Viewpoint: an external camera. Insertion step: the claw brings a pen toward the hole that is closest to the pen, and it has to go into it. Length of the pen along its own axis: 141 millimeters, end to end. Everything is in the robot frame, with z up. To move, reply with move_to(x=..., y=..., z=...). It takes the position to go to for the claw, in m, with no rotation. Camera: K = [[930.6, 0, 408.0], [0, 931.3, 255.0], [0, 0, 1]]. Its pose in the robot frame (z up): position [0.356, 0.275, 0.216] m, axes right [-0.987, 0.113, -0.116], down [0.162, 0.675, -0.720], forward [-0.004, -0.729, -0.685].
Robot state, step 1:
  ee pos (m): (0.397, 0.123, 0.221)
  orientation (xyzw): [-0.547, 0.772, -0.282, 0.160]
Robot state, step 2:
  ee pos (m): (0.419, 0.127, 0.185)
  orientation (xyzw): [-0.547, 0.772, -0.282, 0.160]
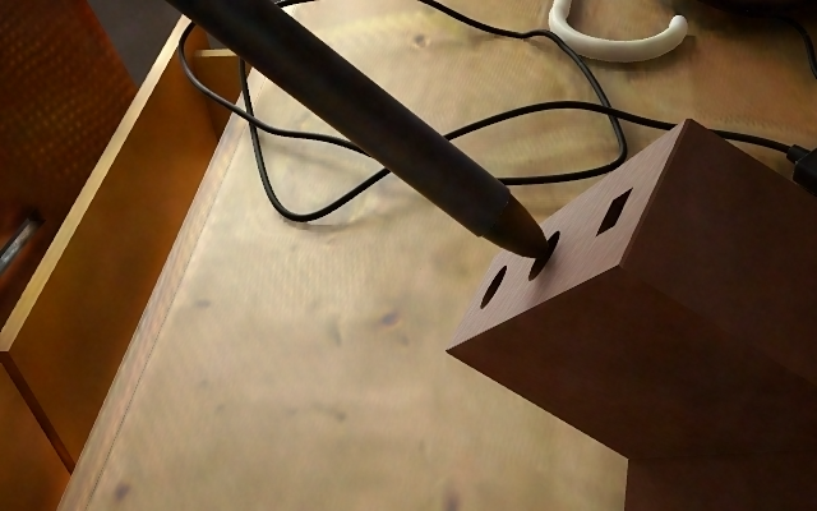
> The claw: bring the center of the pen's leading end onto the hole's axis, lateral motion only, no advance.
move_to(x=0.419, y=0.124, z=0.183)
